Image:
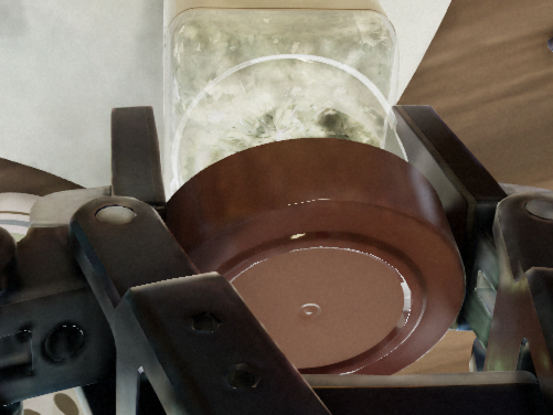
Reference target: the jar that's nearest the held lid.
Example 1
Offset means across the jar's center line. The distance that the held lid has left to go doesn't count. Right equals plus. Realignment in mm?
1.8 mm
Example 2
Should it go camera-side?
Yes.
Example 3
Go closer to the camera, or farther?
Closer.
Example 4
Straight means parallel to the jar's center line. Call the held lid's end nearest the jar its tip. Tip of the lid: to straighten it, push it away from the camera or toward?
Away
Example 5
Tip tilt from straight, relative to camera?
13° toward the camera.
